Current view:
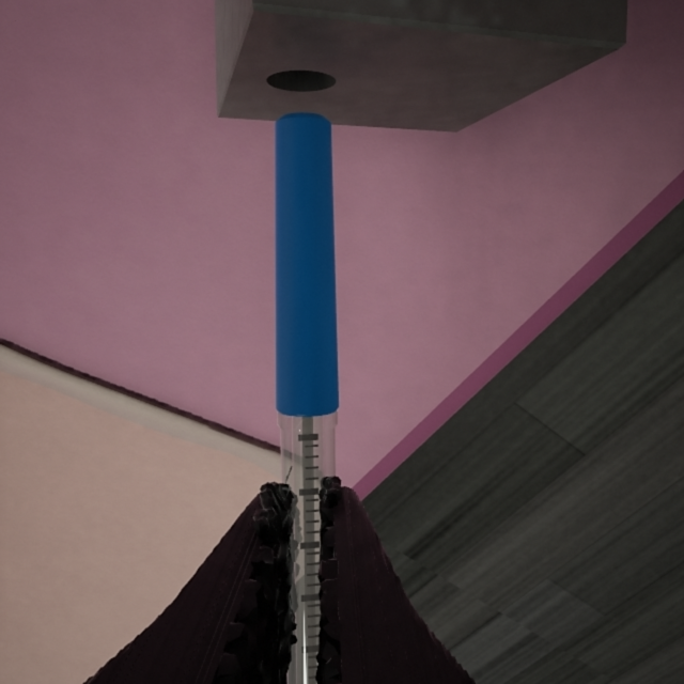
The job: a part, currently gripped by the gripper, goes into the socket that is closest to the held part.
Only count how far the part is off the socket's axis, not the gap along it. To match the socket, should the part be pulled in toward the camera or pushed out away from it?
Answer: Pushed out
